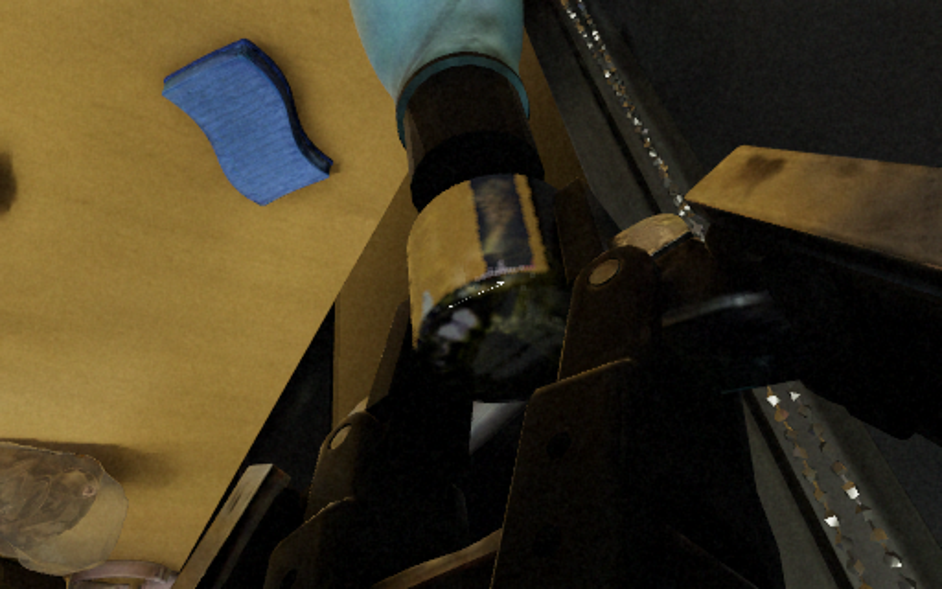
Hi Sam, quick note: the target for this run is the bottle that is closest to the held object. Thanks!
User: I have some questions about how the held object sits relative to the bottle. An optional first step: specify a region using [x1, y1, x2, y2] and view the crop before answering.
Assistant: [300, 40, 750, 490]
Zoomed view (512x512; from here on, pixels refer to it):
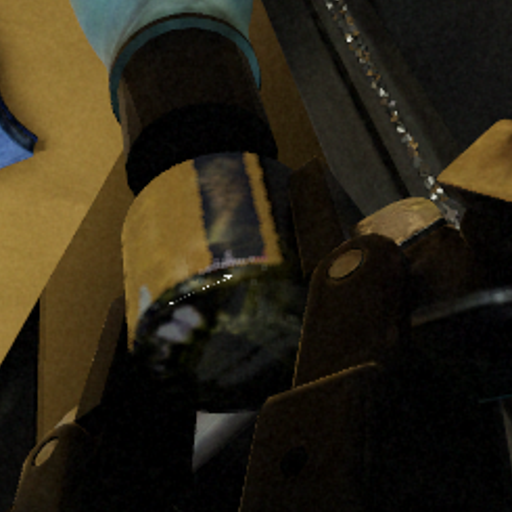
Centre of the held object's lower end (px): (220, 233)
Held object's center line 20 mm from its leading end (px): (237, 310)
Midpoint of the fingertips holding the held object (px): (240, 263)
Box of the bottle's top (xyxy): [124, 101, 278, 223]
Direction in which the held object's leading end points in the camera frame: [-0.12, -0.73, 0.67]
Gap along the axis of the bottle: 20.9 mm
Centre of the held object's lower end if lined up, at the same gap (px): (217, 237)
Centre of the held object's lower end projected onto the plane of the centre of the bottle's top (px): (205, 165)

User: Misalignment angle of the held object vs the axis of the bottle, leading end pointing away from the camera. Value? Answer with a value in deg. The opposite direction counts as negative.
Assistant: 3.9

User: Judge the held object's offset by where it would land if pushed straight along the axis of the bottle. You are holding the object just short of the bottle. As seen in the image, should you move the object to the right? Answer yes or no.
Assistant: No

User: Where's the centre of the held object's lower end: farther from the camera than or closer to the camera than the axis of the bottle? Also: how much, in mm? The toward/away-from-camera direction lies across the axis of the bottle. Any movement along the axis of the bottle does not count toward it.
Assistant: 0.7 mm closer
